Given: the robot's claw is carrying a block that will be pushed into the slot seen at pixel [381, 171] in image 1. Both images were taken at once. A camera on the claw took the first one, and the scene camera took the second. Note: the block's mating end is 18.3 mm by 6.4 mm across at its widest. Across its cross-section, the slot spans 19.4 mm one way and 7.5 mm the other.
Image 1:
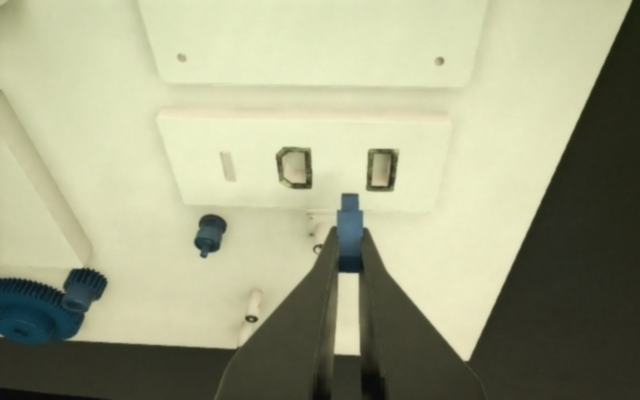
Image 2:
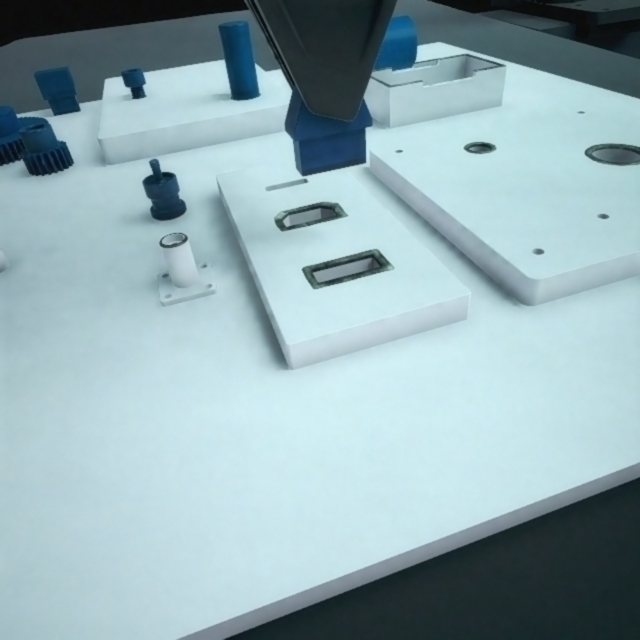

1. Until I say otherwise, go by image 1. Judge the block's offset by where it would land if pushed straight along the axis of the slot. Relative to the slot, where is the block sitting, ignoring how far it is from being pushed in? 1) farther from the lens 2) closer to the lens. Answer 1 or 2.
2
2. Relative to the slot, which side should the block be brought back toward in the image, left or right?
Right
